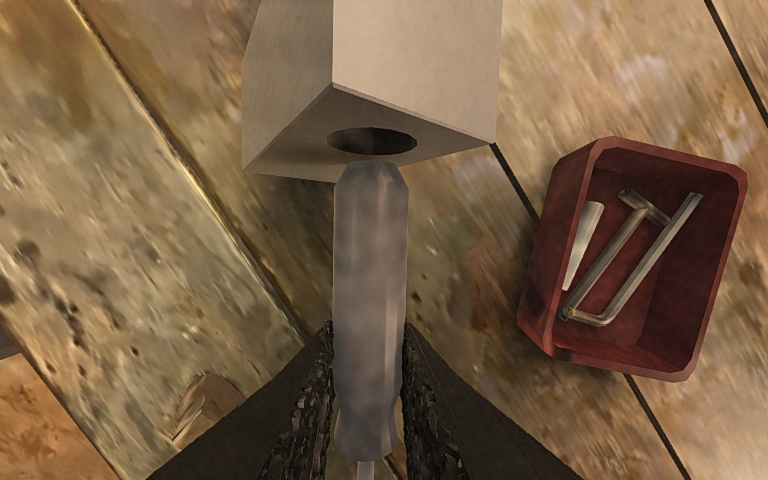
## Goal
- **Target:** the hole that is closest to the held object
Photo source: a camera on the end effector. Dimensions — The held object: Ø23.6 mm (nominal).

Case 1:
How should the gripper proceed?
Shift the held object 10.5 mm closer to the camera. Then guide it straight in.
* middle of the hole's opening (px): [372, 143]
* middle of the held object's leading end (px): [372, 163]
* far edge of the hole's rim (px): [371, 155]
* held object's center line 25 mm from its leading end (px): [370, 241]
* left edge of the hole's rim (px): [326, 141]
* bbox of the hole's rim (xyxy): [326, 127, 417, 155]
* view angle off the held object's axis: 77 deg
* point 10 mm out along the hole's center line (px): [371, 180]
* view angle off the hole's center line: 74 deg
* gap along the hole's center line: 3.0 mm
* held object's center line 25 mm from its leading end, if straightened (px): [370, 241]
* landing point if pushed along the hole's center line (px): [372, 153]
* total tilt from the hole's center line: 0 deg
